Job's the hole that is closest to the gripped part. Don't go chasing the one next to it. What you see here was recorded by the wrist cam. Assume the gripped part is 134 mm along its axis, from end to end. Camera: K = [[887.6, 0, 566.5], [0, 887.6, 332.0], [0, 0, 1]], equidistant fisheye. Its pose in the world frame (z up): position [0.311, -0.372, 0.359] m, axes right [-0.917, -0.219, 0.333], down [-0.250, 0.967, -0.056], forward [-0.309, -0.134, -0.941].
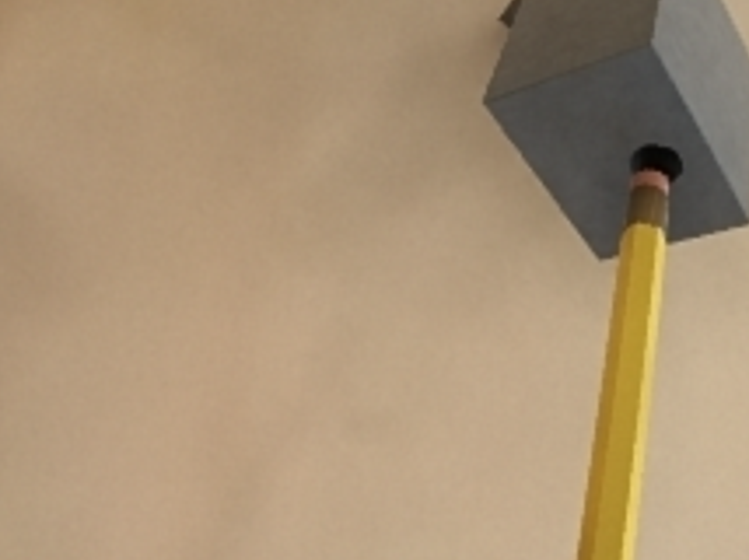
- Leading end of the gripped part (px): [650, 182]
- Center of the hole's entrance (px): [656, 165]
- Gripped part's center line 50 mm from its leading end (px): [623, 412]
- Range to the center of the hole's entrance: 17.3 cm
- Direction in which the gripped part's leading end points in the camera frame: [0.14, -0.80, 0.58]
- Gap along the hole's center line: 7 mm
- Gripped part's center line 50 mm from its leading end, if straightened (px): [613, 407]
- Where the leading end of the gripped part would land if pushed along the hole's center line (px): [654, 157]
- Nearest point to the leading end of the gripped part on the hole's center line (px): [652, 190]
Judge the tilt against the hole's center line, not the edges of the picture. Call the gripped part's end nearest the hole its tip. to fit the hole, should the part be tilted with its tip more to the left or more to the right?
right
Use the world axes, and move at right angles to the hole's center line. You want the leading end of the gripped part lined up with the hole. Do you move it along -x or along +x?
-x
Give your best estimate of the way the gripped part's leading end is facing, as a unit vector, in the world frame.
[-0.11, -0.88, -0.45]
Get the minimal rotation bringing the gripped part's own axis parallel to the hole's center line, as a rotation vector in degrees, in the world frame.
[0, 1, -2]
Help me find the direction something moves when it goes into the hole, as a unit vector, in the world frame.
[-0.14, -0.88, -0.46]
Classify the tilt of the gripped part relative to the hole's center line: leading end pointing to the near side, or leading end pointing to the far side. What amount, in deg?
Near side, 1.0 degrees
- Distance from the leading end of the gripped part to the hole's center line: 2 mm
